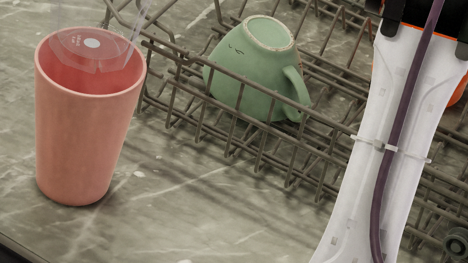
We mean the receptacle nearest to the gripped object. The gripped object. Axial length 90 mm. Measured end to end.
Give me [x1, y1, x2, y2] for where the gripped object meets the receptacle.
[0, 0, 190, 190]
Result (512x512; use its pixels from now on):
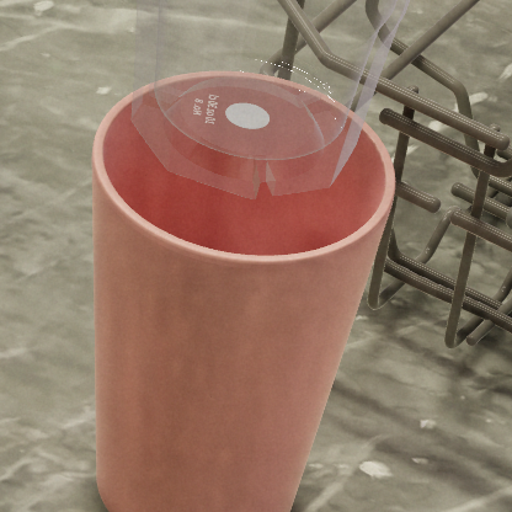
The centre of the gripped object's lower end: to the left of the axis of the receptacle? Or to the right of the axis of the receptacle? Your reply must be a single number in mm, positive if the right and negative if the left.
-1.6
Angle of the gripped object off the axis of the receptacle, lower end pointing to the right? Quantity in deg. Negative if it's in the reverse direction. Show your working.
Lower end at (244, 133)
30 mm back along its center line: (261, 48)
If it were straight, that would be at (256, 51)
The difference has a component of 3.9 px to the right
At about 3.51 px/mm, that's 3.9 / 3.51 = 1.1 mm
Its top leans asin(1.1 / 30) = 2° that way, so its lower end points to the left
=> -2
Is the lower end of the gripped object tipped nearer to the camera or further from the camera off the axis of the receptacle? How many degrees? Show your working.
If it were straight, the gripped object would be seen about 52° from end-on
It's seen about 56° from end-on
Its top leans 56 - 52 = 4° further from the camera, so its lower end points nearer to the camera
=> 4° nearer
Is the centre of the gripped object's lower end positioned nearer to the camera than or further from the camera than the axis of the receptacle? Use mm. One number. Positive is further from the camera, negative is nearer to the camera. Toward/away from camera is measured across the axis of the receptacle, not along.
9.8
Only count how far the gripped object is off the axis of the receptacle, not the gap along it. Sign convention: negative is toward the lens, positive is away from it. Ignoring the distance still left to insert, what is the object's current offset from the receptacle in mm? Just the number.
9.8
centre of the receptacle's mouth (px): (245, 163)
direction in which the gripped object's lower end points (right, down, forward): [-0.21, 0.79, 0.58]
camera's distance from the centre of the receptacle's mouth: 136.1 cm
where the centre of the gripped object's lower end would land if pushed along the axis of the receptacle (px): (242, 142)
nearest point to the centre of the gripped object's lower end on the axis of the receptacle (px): (246, 154)
